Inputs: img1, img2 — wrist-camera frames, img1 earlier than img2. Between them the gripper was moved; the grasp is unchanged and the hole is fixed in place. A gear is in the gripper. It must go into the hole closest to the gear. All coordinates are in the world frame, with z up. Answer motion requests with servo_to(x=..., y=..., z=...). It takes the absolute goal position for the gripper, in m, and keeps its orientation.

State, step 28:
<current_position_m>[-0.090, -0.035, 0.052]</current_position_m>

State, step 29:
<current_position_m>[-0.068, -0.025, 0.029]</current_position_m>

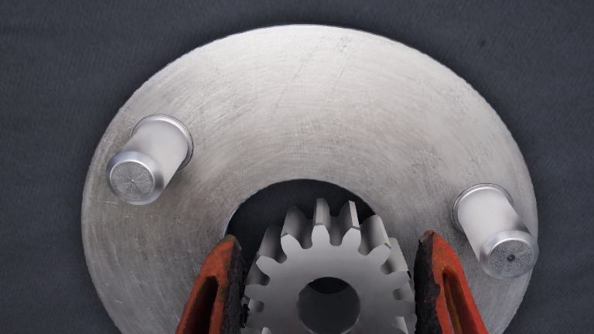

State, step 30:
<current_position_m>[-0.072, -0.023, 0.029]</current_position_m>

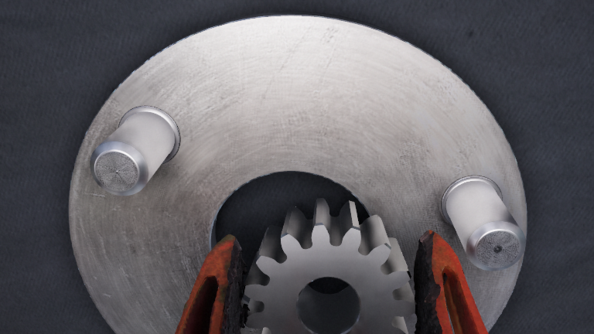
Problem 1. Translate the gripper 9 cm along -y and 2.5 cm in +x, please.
servo_to(x=-0.047, y=-0.113, z=0.029)
